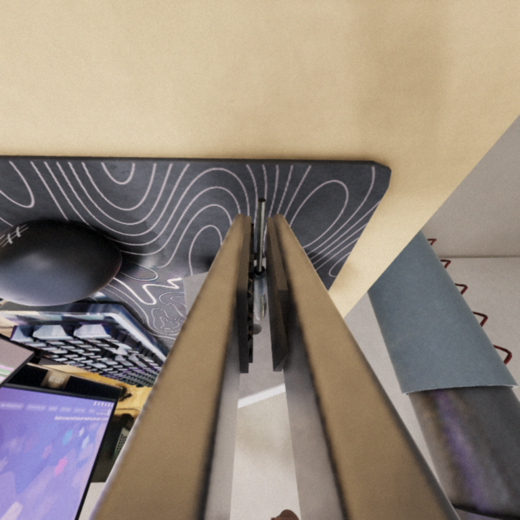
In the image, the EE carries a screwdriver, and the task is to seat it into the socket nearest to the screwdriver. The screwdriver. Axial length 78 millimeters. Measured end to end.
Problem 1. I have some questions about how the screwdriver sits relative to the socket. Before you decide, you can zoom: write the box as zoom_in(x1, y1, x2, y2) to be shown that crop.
zoom_in(230, 280, 330, 380)
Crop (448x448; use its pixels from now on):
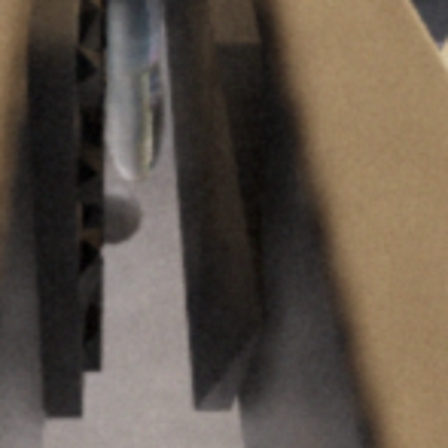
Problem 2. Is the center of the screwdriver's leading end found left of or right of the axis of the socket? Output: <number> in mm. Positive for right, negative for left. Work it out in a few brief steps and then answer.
Leading end at (136, 162), socket at (112, 214)
Gap along the axis ≈ 9.7 mm
Pushed straight in, it lands at (136, 191)
Its miss has a component of 25.2 px right
Scale that way ≈ 7.64 px/mm
Offset = 25.2 / 7.64 = 3.3 mm
=> 3.3
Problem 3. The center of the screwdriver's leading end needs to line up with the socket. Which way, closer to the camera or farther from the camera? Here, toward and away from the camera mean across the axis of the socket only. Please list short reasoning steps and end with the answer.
Leading end at (136, 162), socket at (112, 214)
Gap along the axis ≈ 9.7 mm
Pushed straight in, it lands at (136, 191)
Its miss has a component of 22.3 px farther from the camera
Scale that way ≈ 7.5 px/mm
Offset = 22.3 / 7.5 = 3.0 mm
=> Closer
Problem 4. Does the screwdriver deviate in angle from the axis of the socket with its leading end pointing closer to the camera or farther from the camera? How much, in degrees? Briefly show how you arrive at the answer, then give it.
If it were straight, the screwdriver would be seen about 22° from end-on
It's seen about 23° from end-on
Its back end leans 23 - 22 = 1° farther from the camera, so its leading end points closer to the camera
=> 1 degree closer
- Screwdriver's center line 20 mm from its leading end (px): (135, 87)
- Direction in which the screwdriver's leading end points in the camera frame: [0.00, 0.61, 0.79]
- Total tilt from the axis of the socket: 1 degree
